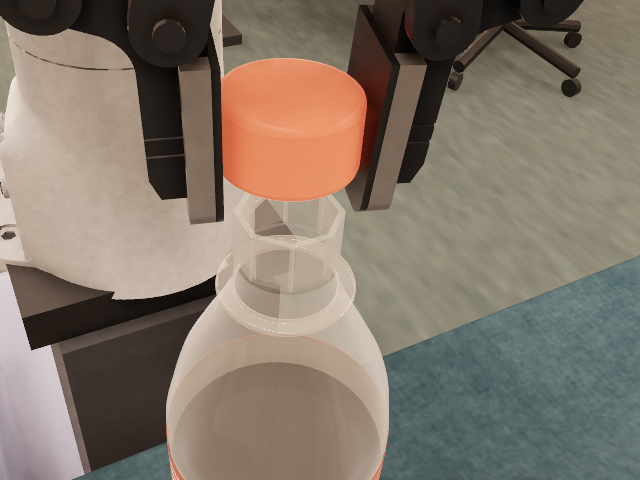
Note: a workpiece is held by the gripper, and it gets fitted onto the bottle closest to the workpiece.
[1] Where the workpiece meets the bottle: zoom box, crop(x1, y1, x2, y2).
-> crop(180, 30, 410, 260)
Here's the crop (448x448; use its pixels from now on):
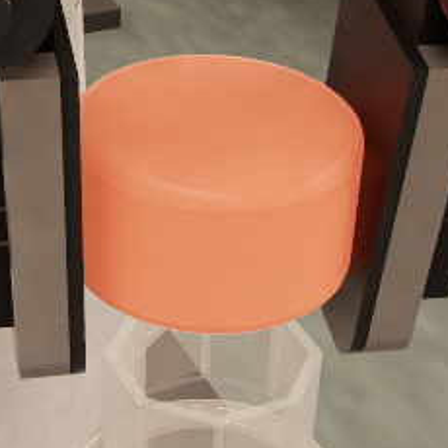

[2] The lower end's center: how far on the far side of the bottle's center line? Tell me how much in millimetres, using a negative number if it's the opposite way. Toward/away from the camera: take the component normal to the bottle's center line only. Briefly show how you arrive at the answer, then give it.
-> Lower end at (209, 258), bottle at (214, 352)
Gap along the axis ≈ 11.7 mm
Pushed straight on, it lands at (204, 344)
Its miss has a component of 7.1 px farther from the camera
Scale that way ≈ 5.66 px/mm
Offset = 7.1 / 5.66 = 1.3 mm
Final answer: 1.3

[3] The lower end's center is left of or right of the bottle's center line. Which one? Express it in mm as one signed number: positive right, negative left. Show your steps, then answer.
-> Lower end at (209, 258), bottle at (214, 352)
Gap along the axis ≈ 11.7 mm
Pushed straight on, it lands at (204, 344)
Its miss has a component of 10.0 px left
Scale that way ≈ 9.05 px/mm
Offset = 10.0 / 9.05 = 1.1 mm
Final answer: -1.1

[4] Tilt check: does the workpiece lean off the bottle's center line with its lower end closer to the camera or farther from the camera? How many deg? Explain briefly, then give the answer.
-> If it were straight, the workpiece would be seen about 55° from end-on
It's seen about 57° from end-on
Its top leans 57 - 55 = 2° farther from the camera, so its lower end points closer to the camera
Final answer: closer, 2°

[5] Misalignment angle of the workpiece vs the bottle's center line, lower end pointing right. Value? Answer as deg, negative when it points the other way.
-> 1

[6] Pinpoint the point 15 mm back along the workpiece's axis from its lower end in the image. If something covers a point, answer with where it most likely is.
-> (216, 130)

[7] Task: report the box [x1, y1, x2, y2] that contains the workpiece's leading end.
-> [70, 187, 347, 341]

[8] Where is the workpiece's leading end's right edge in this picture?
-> (347, 266)

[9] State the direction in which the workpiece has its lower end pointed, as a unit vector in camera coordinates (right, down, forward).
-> [-0.07, 0.77, 0.64]

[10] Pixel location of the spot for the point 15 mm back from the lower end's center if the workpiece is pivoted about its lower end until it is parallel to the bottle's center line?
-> (217, 132)

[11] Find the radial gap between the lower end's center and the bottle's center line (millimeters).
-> 1.7 mm
